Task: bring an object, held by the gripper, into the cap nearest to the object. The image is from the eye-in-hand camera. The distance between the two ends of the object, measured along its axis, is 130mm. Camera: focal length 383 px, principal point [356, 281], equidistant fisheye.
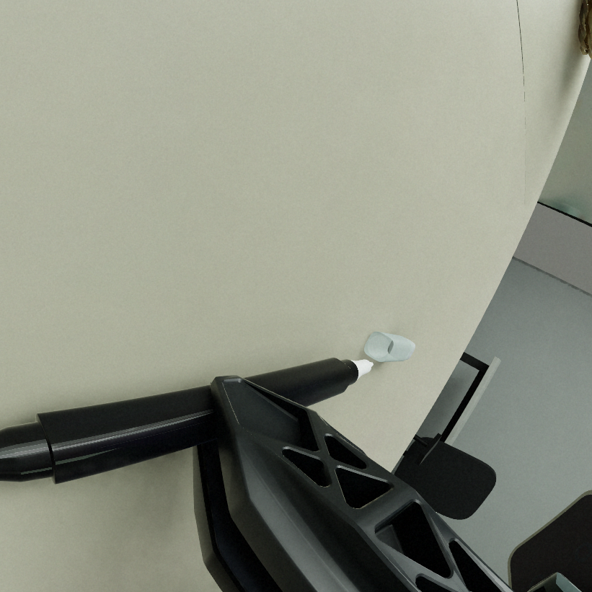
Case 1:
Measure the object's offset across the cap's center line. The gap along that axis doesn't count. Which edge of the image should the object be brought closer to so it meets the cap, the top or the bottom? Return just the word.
top
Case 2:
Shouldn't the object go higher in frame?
Yes
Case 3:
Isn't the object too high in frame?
No
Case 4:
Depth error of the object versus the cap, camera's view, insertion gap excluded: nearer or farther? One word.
nearer
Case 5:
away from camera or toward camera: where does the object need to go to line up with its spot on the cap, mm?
away from camera, 1.7 mm
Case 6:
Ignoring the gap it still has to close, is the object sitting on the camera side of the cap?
Yes
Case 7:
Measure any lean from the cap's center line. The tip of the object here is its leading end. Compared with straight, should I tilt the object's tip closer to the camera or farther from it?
Farther from the camera.
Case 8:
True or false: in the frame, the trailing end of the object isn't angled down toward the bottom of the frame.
False
